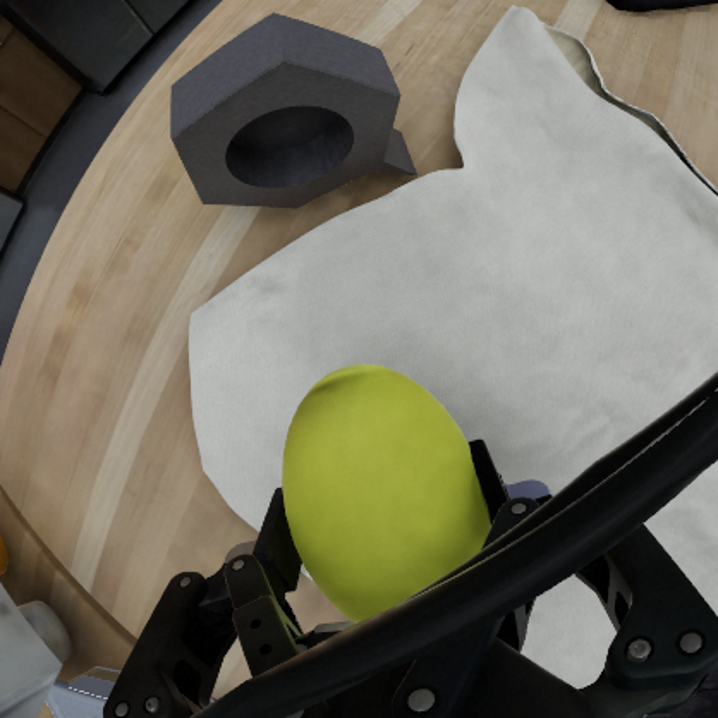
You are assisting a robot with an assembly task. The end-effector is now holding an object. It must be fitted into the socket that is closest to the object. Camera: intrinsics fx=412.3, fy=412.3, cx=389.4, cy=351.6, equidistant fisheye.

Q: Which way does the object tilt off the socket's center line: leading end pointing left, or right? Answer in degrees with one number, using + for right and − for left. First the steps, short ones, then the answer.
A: Leading end at [344, 366]
50 mm back along its center line: [384, 497]
If it were straight, that would be at [381, 498]
The difference has a component of 2.5 px right
At about 2.76 px/mm, that's 2.5 / 2.76 = 0.9 mm
Its tail end leans asin(0.9 / 50) = 1° that way, so its leading end points left
Final answer: -1
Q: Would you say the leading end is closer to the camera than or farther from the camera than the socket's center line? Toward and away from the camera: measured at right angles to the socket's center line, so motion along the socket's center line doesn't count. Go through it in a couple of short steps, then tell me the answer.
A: Leading end at [344, 366], socket at [290, 151]
Gap along the axis ≈ 108.5 mm
Pushed straight in, it lands at [288, 132]
Its miss has a component of 18.3 px closer to the camera
Scale that way ≈ 1.3 px/mm
Offset = 18.3 / 1.3 = 14.1 mm
Final answer: Closer
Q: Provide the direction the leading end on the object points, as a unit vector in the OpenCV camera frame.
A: [-0.28, -0.95, 0.12]
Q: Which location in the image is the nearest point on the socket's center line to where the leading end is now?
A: [343, 371]
